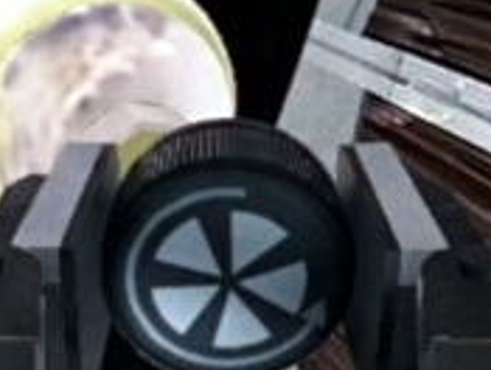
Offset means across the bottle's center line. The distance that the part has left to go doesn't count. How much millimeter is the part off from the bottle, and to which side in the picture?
2.6 mm to the right

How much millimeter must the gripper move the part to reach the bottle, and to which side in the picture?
2.6 mm to the left

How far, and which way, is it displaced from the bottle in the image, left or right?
2.6 mm right

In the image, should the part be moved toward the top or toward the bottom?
Bottom

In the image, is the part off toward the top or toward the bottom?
Top

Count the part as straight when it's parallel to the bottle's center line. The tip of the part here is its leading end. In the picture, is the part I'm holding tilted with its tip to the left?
No
